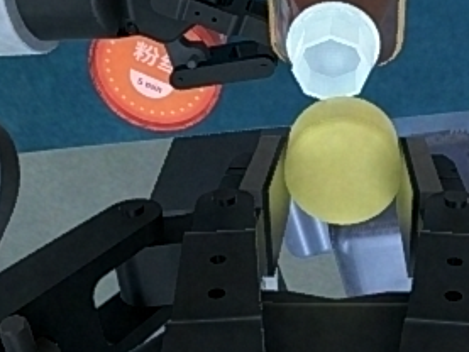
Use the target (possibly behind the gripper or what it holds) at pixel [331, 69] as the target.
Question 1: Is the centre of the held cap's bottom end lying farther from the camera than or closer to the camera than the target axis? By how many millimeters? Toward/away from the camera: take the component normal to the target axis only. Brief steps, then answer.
Leading end at (343,148), target at (331,69)
Gap along the axis ≈ 35.7 mm
Pushed straight on, it lands at (345,82)
Its miss has a component of 11.8 px farther from the camera
Scale that way ≈ 2.62 px/mm
Offset = 11.8 / 2.62 = 4.5 mm
So: farther, 4.5 mm
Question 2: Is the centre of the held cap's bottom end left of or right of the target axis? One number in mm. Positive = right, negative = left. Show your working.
Leading end at (343,148), target at (331,69)
Gap along the axis ≈ 35.7 mm
Pushed straight on, it lands at (345,82)
Its miss has a component of 15.1 px right
Scale that way ≈ 3.04 px/mm
Offset = 15.1 / 3.04 = 5.0 mm
So: 5.0
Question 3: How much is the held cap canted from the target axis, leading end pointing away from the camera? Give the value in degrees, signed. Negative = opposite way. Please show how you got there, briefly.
Leading end at (343,148)
10 mm back along its center line: (343,163)
If it were straight, that would be at (342,170)
The difference has a component of 7.1 px closer to the camera
At about 2.9 px/mm, that's 7.1 / 2.9 = 2.4 mm
Its rear end leans asin(2.4 / 10) = 14° that way, so its leading end points farther from the camera
So: 14
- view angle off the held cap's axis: 23°
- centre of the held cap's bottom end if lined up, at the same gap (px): (326,134)
